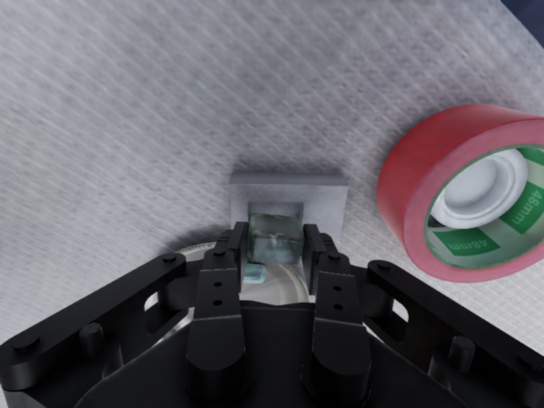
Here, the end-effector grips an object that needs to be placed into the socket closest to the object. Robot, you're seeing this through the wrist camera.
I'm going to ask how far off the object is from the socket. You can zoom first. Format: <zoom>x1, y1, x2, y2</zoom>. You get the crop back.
<zoom>210, 170, 320, 280</zoom>
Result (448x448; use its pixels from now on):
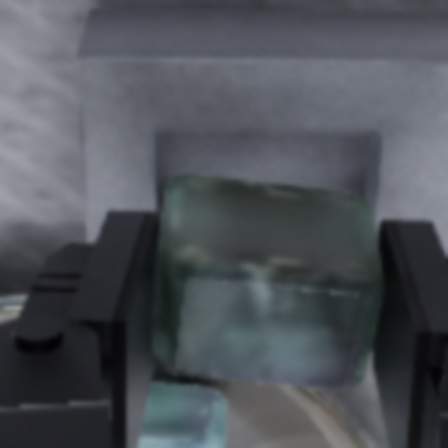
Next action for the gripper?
Turn the object 6.7° anticlockwise, as seen from its tail end. Then guide it straight in.
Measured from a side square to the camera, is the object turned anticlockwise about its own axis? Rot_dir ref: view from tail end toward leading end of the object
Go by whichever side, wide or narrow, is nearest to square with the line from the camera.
no
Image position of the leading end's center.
(262, 230)
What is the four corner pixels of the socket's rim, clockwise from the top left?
(147, 127), (383, 129), (372, 259), (150, 258)
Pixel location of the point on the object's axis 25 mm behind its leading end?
(264, 333)
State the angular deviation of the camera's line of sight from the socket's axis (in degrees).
31.1°
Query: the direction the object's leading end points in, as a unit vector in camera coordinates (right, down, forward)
[0.00, -0.47, 0.88]
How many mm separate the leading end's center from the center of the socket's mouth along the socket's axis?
10 mm
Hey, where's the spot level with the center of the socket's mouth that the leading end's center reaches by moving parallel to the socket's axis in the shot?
(261, 195)
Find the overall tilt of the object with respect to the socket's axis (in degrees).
0.6°
